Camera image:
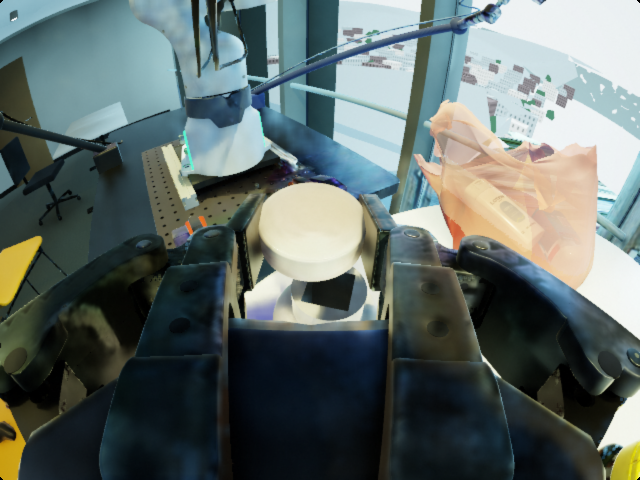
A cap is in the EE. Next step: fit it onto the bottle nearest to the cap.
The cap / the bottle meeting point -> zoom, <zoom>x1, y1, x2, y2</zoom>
<zoom>230, 160, 420, 350</zoom>
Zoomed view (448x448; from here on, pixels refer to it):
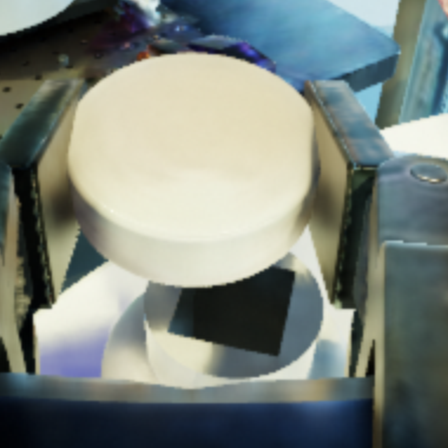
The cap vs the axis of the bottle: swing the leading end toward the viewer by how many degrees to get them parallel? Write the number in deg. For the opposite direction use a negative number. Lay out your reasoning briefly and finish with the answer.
If it were straight, the cap would be seen about 47° from end-on
It's seen about 40° from end-on
Its upper end leans 47 - 40 = 7° toward the viewer, so its leading end points away from the viewer
=> 7
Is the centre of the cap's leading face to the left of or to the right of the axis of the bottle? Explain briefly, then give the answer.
Leading end at [192, 184], bottle at [234, 300]
Gap along the axis ≈ 27.5 mm
Pushed straight on, it lands at [191, 288]
Its miss has a component of 43.2 px to the left
Scale that way ≈ 5.17 px/mm
Offset = 43.2 / 5.17 = 8.4 mm
=> left
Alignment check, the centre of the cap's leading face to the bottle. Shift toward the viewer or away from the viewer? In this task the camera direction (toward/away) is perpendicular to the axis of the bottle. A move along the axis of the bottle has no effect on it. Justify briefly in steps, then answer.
Leading end at [192, 184], bottle at [234, 300]
Gap along the axis ≈ 27.5 mm
Pushed straight on, it lands at [191, 288]
Its miss has a component of 10.6 px away from the viewer
Scale that way ≈ 4.09 px/mm
Offset = 10.6 / 4.09 = 2.6 mm
=> toward
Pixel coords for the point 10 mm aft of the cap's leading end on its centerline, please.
[193, 141]
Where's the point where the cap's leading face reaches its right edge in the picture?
[313, 190]
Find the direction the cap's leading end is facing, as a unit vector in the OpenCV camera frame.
[-0.03, 0.64, 0.76]
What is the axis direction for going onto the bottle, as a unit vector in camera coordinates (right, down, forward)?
[-0.03, 0.73, 0.68]
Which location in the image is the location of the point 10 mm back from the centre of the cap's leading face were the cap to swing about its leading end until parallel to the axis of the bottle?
[193, 136]
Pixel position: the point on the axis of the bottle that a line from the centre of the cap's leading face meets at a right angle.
[243, 197]
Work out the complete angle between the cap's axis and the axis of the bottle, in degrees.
7
